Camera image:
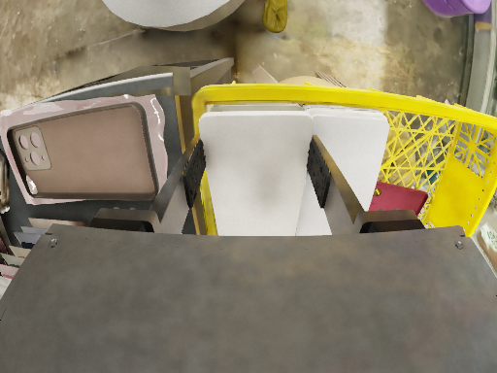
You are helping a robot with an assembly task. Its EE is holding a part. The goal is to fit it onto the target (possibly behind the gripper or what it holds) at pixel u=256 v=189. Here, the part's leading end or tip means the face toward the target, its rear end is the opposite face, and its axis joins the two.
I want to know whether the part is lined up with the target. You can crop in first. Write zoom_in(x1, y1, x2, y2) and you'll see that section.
zoom_in(110, 60, 380, 330)
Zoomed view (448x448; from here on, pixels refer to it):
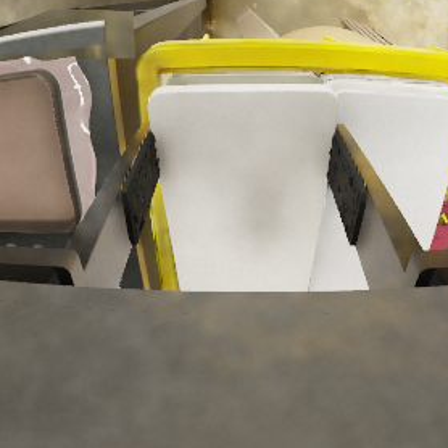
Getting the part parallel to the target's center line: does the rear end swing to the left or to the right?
right
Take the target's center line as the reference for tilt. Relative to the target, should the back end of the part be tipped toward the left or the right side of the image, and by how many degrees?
Toward the right side, 2 degrees
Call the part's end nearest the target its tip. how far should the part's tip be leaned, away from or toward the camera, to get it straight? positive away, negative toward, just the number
+11°
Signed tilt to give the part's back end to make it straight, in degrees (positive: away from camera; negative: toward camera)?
-11°
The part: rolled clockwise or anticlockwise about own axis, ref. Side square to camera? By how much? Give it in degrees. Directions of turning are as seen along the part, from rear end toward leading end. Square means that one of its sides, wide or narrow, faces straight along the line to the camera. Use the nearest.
0°
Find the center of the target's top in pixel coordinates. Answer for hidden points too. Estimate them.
x=243, y=214
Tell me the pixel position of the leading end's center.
x=243, y=230
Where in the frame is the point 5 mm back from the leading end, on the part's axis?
x=243, y=237
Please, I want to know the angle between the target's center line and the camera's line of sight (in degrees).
33
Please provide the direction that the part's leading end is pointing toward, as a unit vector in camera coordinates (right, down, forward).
[0.02, -0.68, 0.73]
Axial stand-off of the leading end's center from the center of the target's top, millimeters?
16.9 mm
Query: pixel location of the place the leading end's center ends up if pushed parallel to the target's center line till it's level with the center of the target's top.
x=242, y=212
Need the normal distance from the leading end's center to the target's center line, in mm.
1.6
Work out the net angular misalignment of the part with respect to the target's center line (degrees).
11
